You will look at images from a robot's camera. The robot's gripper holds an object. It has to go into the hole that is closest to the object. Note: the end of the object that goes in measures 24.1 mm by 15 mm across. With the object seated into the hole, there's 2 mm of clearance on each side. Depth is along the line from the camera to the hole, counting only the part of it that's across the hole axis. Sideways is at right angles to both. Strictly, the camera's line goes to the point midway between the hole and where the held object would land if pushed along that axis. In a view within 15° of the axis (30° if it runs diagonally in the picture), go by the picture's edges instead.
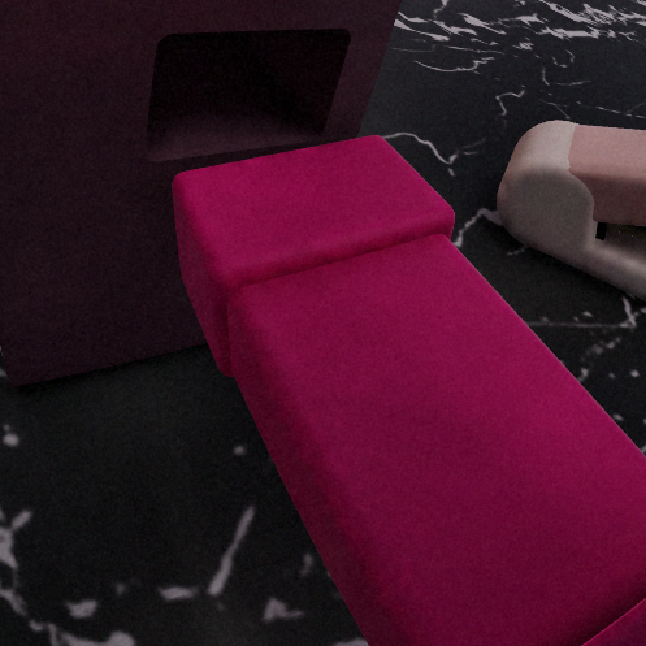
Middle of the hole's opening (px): x=250, y=94
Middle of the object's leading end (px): x=279, y=204
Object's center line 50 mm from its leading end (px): x=562, y=621
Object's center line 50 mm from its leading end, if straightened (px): x=578, y=603
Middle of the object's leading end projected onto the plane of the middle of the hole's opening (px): x=213, y=109
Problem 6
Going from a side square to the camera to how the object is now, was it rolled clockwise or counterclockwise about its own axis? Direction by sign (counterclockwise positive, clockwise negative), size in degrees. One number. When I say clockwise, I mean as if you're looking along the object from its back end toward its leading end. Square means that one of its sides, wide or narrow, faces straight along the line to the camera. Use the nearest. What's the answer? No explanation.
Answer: -26
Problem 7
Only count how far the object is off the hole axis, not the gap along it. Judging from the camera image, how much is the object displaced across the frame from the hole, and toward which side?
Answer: 5.1 mm toward the left
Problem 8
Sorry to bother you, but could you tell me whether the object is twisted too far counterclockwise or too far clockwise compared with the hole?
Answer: Counterclockwise
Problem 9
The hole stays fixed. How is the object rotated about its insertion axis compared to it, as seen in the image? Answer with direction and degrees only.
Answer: counterclockwise 9 degrees
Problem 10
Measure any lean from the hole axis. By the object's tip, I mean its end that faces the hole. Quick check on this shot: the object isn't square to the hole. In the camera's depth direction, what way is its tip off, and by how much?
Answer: Away from the camera, 9°
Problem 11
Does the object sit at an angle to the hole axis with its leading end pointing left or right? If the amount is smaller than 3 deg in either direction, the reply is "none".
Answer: none
